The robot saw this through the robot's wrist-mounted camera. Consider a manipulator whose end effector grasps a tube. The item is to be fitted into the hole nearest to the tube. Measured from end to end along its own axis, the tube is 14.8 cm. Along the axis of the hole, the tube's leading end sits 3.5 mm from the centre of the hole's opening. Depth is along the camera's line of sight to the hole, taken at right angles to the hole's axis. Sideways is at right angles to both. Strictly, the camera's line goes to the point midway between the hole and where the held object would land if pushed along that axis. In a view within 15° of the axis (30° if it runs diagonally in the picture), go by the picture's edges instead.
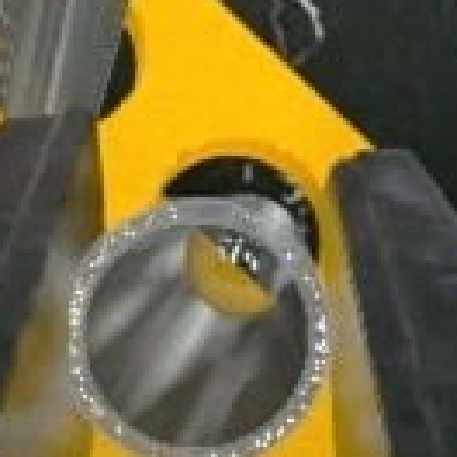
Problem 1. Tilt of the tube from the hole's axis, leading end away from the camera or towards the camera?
away
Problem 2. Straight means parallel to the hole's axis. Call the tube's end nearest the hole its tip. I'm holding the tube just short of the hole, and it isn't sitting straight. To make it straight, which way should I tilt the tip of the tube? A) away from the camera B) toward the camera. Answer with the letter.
B
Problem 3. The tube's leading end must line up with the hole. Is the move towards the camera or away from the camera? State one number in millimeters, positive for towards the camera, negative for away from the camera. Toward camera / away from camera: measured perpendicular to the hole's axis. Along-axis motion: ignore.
-5
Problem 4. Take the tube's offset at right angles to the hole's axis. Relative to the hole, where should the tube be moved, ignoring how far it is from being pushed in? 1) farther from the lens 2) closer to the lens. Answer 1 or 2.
1
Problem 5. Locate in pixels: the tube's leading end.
(243, 257)
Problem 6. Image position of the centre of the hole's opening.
(242, 223)
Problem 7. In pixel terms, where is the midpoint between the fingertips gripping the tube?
(206, 116)
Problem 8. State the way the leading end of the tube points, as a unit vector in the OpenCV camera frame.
[0.00, 0.03, 1.00]
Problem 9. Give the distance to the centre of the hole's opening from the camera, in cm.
28.5 cm
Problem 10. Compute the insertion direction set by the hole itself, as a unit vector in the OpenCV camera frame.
[-0.16, 0.31, 0.94]
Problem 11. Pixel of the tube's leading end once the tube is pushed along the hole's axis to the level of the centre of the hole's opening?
(239, 265)
